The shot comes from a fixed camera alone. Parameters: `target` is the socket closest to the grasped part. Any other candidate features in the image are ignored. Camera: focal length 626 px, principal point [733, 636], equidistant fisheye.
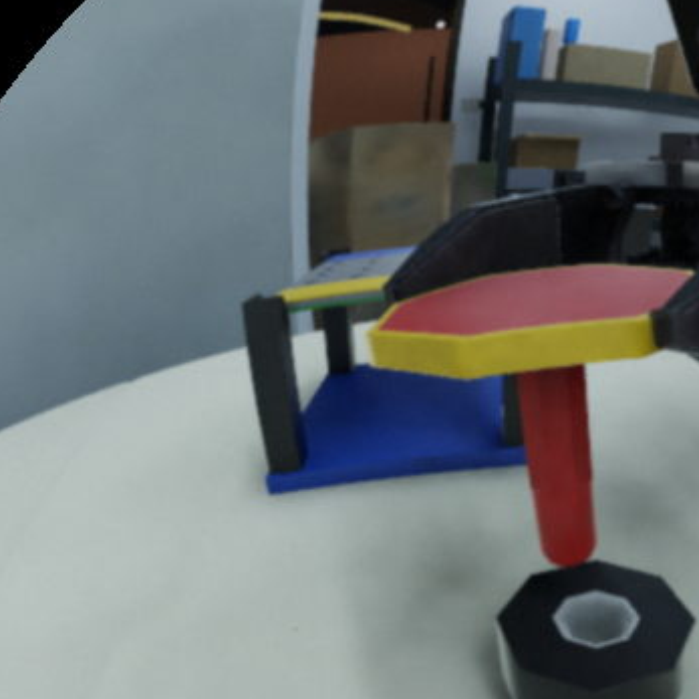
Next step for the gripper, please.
Swing the grasped part's tail end 6 deg to the right, pivoting on its bottom. Shift the grasped part 6.3 mm to the right and 6.0 mm toward the viewer. Then push it straight in.
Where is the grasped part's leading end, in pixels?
[569, 553]
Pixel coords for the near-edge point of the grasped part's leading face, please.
[569, 568]
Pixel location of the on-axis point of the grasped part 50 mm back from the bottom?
[548, 336]
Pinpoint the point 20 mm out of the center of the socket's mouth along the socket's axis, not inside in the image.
[598, 546]
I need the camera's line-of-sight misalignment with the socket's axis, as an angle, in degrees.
50 deg
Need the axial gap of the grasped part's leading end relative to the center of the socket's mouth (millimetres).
14.0 mm
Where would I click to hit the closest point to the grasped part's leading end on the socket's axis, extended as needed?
[597, 569]
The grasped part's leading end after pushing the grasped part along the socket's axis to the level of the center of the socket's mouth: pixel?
[569, 601]
